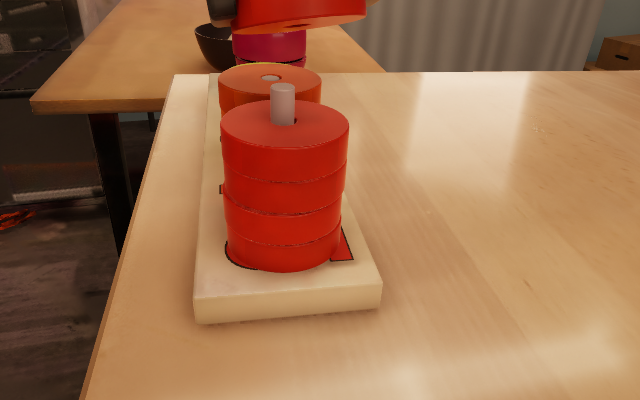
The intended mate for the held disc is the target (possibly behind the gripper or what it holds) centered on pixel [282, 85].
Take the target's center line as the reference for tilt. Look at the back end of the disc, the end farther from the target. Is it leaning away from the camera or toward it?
Away

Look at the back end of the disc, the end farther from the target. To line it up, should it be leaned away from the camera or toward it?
Toward it

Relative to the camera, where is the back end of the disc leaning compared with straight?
Away from the camera

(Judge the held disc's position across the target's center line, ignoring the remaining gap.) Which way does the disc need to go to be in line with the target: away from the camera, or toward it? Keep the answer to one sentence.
It needs to go toward the camera.

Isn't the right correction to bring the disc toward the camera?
Yes

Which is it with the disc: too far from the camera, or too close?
Too far from the camera, 7 mm.

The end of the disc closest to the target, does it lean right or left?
It leans right.

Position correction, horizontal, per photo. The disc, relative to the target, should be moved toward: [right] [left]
Left
